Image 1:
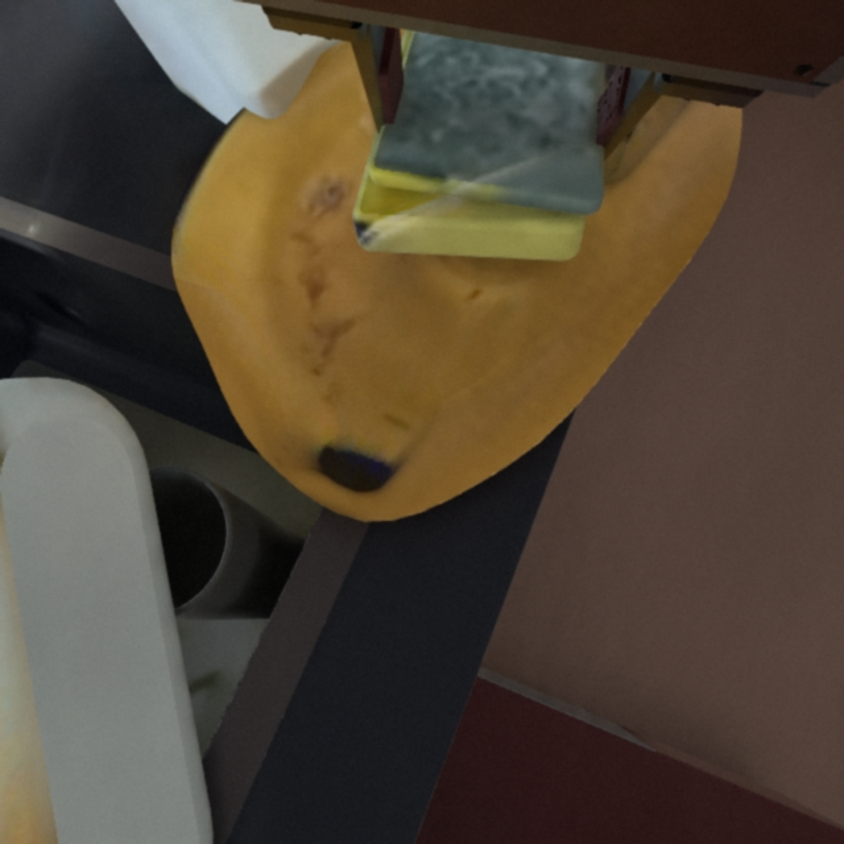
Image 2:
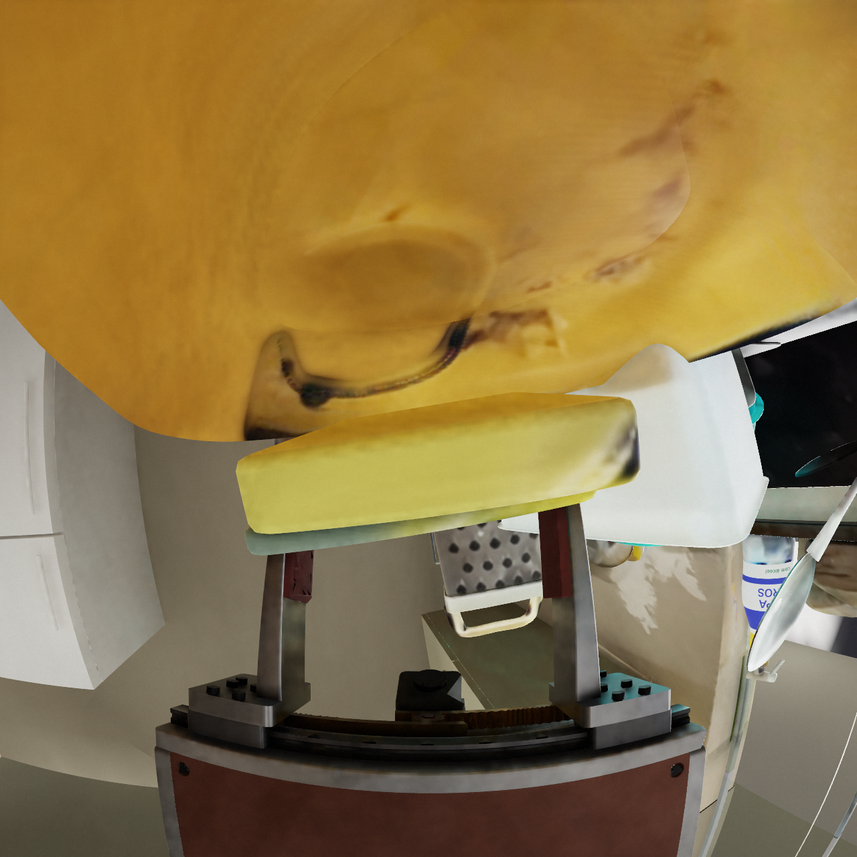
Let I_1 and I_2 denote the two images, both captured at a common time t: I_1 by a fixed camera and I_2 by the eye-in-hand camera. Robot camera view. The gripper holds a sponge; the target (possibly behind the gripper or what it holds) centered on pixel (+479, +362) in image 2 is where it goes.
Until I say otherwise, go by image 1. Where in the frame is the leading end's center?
(483, 150)
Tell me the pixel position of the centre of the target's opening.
(440, 194)
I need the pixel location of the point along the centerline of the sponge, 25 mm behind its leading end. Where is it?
(484, 92)
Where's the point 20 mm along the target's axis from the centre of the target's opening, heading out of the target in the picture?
(437, 160)
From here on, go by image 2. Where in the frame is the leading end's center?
(430, 411)
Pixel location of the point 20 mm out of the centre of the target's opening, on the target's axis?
(490, 431)
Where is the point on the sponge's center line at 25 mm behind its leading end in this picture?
(442, 487)
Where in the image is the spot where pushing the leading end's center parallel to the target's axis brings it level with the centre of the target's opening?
(425, 380)
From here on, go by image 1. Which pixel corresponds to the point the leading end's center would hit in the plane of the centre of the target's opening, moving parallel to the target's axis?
(483, 167)
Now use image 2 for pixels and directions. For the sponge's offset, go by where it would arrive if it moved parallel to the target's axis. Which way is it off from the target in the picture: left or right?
Left
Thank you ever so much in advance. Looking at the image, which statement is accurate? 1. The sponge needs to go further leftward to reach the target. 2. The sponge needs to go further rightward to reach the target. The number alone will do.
2
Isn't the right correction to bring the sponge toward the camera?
Yes
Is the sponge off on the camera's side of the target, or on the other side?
the other side
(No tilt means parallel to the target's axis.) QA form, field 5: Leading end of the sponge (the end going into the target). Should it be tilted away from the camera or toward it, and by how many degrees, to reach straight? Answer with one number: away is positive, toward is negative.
10°
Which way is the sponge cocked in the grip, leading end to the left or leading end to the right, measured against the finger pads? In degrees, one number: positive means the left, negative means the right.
8
